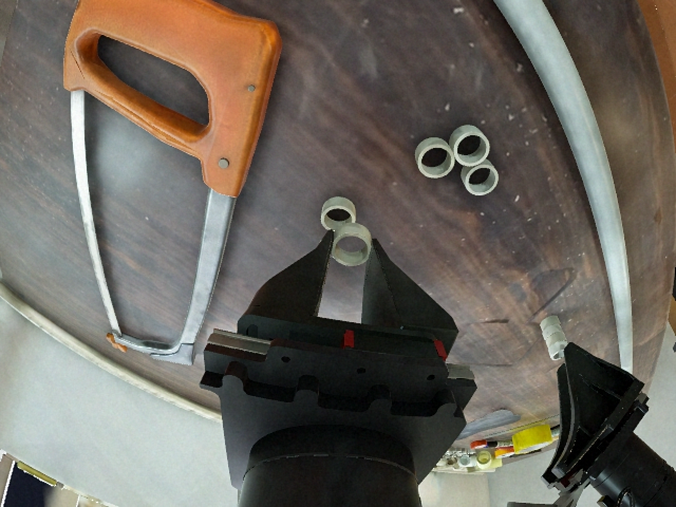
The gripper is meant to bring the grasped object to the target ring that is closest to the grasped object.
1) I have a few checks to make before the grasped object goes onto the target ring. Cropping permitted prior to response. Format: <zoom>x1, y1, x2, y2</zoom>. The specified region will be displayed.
<zoom>300, 180, 410, 290</zoom>
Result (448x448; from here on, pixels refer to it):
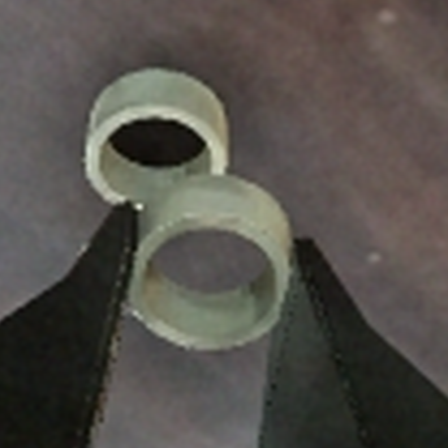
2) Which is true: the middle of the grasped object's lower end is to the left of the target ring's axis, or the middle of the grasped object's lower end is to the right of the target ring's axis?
right
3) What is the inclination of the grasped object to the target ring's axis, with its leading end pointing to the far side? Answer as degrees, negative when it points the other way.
+7
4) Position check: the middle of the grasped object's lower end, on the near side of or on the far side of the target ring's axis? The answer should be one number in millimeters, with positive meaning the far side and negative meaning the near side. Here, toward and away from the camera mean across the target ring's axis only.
-6
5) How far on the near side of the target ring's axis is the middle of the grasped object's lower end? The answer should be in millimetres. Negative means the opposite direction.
+6
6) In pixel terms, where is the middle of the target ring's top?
[155, 163]
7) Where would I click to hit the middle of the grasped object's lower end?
[211, 240]
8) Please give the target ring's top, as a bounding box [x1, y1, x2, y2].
[85, 105, 226, 217]
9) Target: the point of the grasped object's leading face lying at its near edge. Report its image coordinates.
[215, 172]
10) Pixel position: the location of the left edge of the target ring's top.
[84, 160]
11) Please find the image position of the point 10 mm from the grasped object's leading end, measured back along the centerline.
[209, 284]
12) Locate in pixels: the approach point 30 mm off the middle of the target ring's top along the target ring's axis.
[145, 297]
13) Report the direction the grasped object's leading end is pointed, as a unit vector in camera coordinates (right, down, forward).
[0.05, -0.59, 0.81]
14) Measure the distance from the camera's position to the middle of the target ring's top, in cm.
19.6 cm
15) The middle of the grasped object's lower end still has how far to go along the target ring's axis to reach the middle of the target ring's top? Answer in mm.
25 mm
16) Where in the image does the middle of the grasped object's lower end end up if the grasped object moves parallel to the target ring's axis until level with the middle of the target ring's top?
[212, 131]
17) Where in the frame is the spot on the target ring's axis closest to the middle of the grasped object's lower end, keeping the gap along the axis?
[147, 273]
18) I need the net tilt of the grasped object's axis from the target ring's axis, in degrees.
7°
